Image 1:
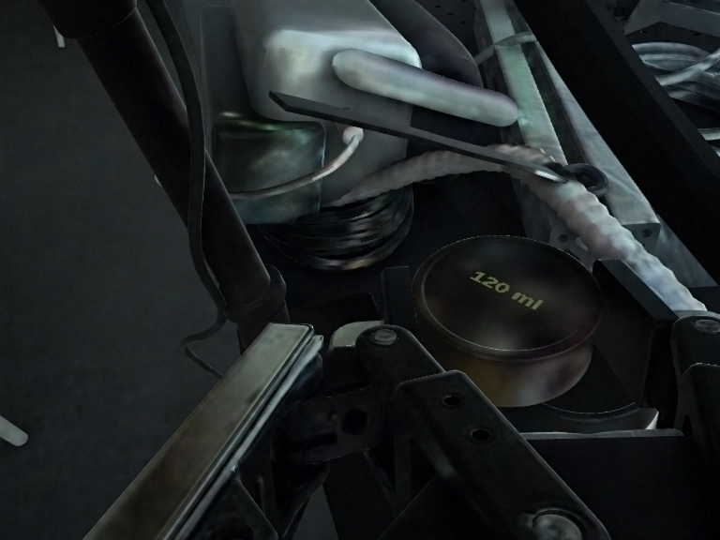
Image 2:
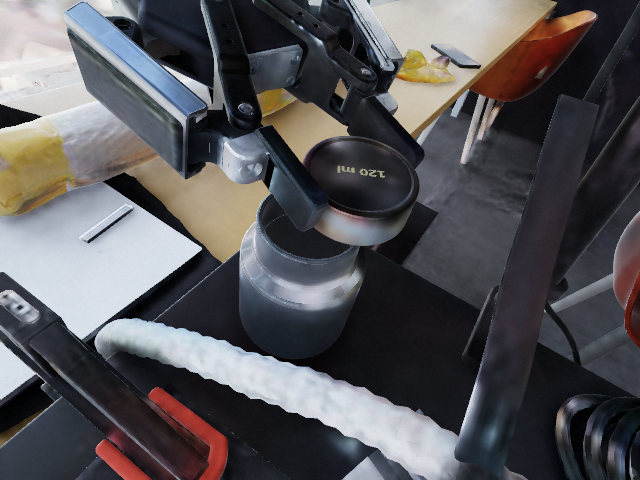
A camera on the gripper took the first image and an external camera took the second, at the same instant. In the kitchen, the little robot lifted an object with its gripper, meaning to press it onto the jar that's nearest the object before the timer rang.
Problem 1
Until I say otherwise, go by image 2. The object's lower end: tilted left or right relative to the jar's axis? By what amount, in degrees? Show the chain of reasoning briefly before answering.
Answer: Lower end at [353, 201]
10 mm back along its center line: [357, 184]
If it were straight, that would be at [358, 183]
The difference has a component of 0.8 px left
At about 2.43 px/mm, that's 0.8 / 2.43 = 0.3 mm
Its tail end leans asin(0.3 / 10) = 2° that way, so its lower end points right
So: Right, 2°

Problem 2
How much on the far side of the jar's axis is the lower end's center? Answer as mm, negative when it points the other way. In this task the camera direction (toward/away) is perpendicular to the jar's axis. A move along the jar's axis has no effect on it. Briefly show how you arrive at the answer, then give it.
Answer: Image 2: lower end at [353, 201], jar at [311, 217]
Image 1: lower end at [499, 336], jar at [577, 347]
Let g be the gap along the axis, d the offset away from image 2's camera, and s the offset to the right in image 2
s ≈ 15.4 mm
In image 2 it looks 10.4 mm out along the axis: 0.74 g + 0.67 d - 0.05 s = 10.4
In image 1 it looks -0.7 mm out along the axis: 0.7 g - 0.62 d + 0.36 s = -0.7
Solving: g = 3.0 mm, d = 13.4 mm
So: +13.4

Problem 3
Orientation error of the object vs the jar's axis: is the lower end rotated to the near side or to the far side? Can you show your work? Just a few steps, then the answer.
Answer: Lower end at [353, 201]
10 mm back along its center line: [357, 184]
If it were straight, that would be at [358, 183]
The difference has a component of 1.1 px to the near side
At about 1.42 px/mm, that's 1.1 / 1.42 = 0.8 mm
Its tail end leans asin(0.8 / 10) = 5° that way, so its lower end points to the far side
So: Far side
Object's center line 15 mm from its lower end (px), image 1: [505, 293]
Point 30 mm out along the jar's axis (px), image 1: [590, 259]
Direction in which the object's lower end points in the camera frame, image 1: [0.03, 0.79, 0.61]
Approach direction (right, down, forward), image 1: [0.11, 0.77, 0.63]
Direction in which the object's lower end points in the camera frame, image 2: [-0.12, 0.64, 0.76]
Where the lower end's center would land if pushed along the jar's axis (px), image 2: [351, 206]
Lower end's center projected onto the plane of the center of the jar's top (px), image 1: [499, 344]
